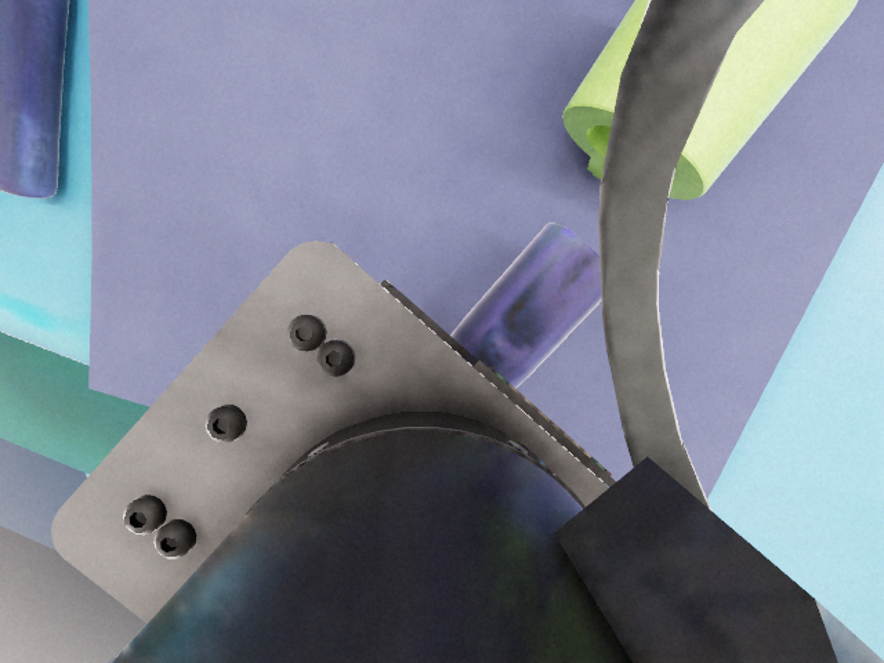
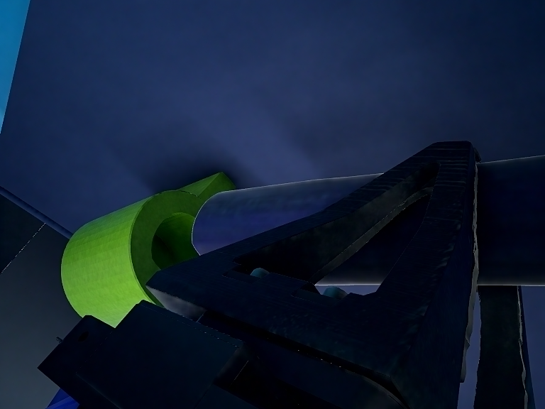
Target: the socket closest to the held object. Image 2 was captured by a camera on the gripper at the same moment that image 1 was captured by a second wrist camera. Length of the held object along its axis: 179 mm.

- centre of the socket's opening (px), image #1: (628, 156)
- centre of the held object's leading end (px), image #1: (583, 251)
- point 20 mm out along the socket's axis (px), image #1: (591, 207)
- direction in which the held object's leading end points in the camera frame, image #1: [0.65, -0.74, -0.19]
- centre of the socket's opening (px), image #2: (185, 252)
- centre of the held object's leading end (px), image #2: (224, 237)
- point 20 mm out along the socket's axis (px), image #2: (216, 243)
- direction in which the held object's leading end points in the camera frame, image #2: [-0.75, 0.07, 0.65]
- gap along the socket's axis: 34.6 mm
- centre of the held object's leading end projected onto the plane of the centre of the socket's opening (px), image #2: (169, 253)
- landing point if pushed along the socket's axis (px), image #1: (649, 162)
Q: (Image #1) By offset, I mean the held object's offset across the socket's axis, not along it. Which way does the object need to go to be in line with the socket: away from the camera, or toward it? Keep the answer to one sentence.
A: It needs to go away from the camera.
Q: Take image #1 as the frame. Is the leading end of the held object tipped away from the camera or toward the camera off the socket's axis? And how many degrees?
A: away, 6.6°
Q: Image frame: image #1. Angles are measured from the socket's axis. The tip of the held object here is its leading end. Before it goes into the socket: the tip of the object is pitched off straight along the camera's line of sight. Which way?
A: Away from the lens
